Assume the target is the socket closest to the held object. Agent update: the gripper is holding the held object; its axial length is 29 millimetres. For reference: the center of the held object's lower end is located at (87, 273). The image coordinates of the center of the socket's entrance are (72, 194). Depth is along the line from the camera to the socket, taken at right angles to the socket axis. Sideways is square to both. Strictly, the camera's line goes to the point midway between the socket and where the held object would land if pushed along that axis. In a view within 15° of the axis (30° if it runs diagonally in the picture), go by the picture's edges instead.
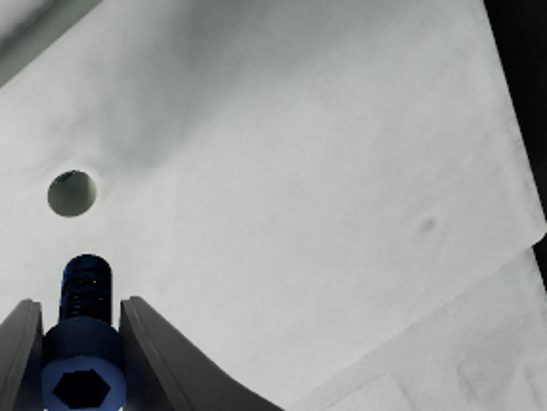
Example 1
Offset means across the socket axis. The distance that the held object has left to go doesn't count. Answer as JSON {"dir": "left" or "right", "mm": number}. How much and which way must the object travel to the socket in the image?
{"dir": "right", "mm": 3.4}
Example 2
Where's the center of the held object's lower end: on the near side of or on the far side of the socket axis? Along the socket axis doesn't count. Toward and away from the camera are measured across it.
far side
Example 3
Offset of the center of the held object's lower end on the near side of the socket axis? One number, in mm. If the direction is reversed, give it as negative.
-5.1
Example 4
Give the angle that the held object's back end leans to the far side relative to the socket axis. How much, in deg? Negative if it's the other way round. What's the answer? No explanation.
-6
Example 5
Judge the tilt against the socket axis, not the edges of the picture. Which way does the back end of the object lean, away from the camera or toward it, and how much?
Toward the camera, 6 degrees.
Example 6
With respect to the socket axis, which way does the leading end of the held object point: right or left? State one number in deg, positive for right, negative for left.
14
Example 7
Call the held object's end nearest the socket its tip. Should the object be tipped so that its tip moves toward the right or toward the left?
Its tip should move toward the left.
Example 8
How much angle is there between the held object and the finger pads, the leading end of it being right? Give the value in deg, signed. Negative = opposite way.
4
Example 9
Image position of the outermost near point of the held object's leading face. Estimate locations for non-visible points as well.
(78, 253)
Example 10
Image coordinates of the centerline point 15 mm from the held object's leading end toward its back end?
(84, 328)
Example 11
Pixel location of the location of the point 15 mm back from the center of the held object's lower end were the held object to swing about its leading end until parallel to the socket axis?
(111, 327)
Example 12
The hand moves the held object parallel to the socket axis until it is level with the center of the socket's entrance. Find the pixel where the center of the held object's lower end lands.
(66, 225)
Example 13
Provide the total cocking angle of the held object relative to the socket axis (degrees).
15 degrees
